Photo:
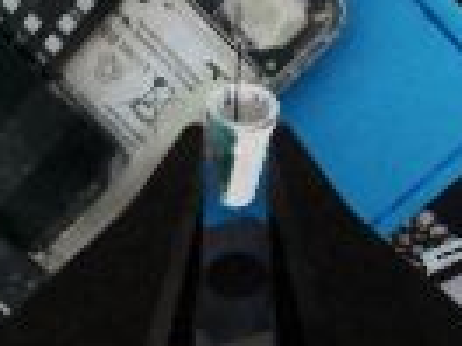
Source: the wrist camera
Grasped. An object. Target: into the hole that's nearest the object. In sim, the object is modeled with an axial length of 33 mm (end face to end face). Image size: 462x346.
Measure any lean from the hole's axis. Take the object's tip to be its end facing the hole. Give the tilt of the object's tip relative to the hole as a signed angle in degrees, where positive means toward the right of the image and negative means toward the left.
-5°
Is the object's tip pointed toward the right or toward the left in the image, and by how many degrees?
Toward the left, 5°
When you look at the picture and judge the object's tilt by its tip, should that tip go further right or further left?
The tip should go further right.
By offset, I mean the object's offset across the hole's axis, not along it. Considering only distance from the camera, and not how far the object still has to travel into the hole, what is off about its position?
It is too far from the camera
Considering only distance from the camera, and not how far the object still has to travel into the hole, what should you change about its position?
Move it closer to the camera
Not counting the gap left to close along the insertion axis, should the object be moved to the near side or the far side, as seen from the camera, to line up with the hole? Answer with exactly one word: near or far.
near
